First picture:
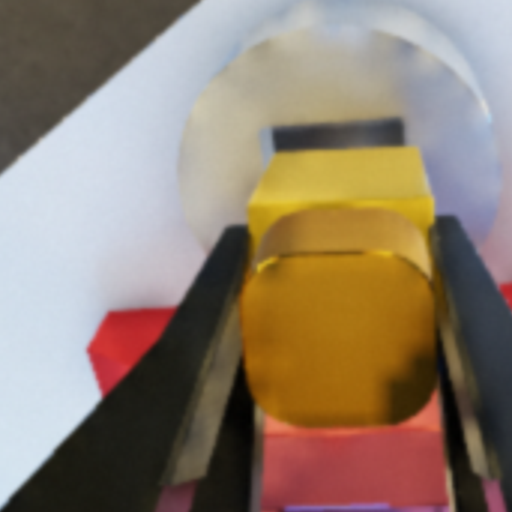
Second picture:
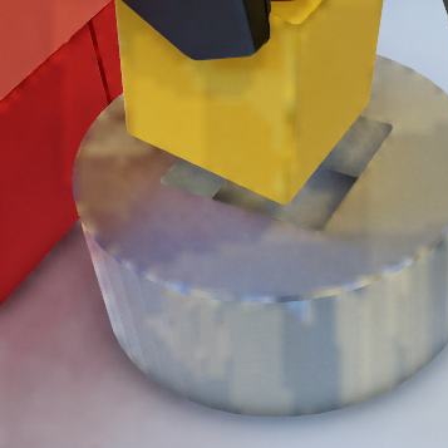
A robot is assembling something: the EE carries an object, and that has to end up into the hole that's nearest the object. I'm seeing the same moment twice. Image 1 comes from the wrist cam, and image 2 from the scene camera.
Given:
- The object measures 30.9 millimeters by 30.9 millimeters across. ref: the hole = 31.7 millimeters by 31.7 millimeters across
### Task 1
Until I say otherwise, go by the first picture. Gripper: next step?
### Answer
Swing the object's back end 9.2 deg further from the camera, pivoting on its leading end. Twist it 2.3 deg anticlockwise, as seen from its back end. Move the object 3.3 mm to the left and 2.5 mm nearer to the camera. Then push it straight in.
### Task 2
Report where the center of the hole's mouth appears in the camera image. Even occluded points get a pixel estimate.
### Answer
(336, 188)
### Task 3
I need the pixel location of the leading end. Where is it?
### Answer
(348, 218)
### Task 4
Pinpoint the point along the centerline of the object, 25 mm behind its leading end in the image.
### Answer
(345, 261)
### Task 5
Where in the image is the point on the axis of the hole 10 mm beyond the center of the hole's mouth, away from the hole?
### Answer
(334, 208)
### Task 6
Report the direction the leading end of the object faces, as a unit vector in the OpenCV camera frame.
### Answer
[0.08, -0.31, 0.95]
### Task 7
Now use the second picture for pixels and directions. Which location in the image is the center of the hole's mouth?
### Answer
(280, 152)
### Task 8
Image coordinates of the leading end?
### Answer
(252, 116)
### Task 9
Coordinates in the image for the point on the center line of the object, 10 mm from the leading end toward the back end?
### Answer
(254, 73)
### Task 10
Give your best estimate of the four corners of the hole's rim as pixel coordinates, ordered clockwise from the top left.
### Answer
(246, 84), (395, 125), (320, 232), (157, 182)
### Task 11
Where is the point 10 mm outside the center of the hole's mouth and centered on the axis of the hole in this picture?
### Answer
(275, 108)
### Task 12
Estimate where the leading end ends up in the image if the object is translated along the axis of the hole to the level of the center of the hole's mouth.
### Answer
(258, 157)
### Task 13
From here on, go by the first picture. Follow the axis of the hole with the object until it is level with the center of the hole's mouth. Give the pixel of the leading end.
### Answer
(350, 200)
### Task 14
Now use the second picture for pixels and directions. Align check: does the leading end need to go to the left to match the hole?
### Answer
No
